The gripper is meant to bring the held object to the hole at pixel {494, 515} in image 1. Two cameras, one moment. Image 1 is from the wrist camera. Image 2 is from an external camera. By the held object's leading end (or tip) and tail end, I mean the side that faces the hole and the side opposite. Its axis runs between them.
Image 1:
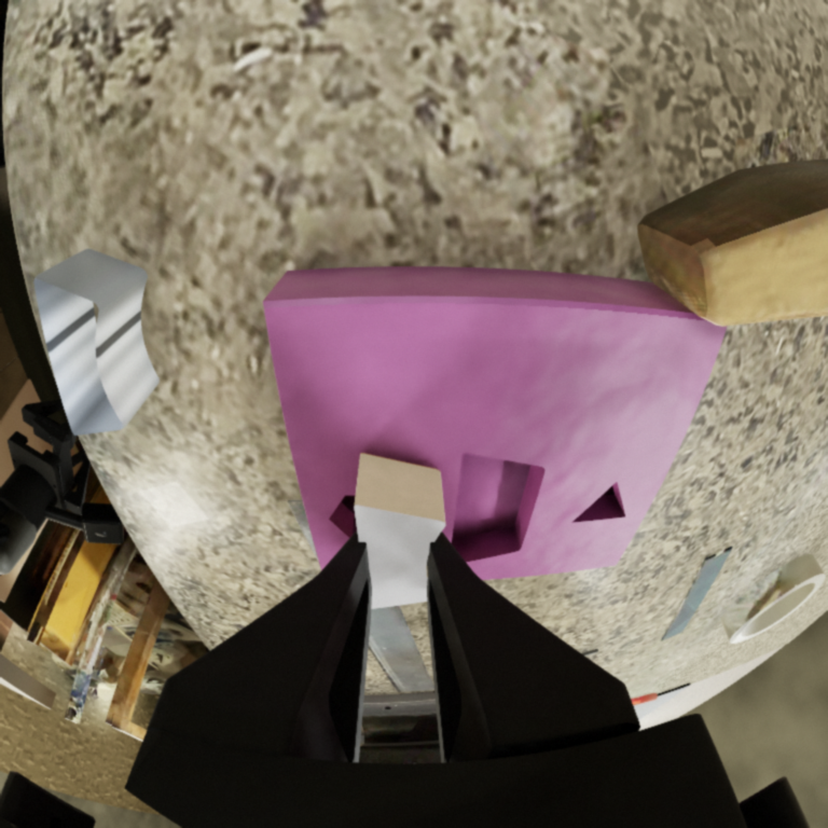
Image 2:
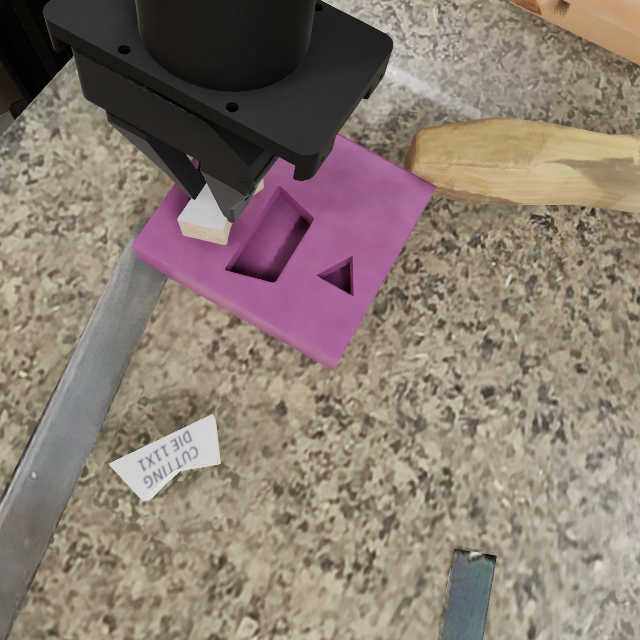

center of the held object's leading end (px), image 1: [401, 515]
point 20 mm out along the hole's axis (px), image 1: [506, 570]
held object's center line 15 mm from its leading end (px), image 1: [401, 557]
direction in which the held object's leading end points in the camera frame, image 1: [-0.02, -0.58, 0.82]
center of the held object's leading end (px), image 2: [227, 205]
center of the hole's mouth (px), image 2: [273, 238]
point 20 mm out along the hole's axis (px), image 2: [273, 221]
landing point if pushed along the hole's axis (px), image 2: [227, 206]
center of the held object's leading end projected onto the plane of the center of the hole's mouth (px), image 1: [401, 512]
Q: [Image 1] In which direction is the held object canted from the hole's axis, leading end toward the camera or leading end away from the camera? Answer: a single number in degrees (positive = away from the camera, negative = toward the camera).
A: 1
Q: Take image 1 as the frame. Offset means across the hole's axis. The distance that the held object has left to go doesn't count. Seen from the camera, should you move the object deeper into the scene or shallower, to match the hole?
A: Deeper
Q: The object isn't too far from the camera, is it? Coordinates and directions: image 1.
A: No, it isn't.
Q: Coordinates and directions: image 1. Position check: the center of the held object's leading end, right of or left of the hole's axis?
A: left
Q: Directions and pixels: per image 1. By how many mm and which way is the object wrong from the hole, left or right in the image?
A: 27.1 mm left
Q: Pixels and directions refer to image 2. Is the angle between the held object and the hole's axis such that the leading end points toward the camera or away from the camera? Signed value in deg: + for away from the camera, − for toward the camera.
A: -1
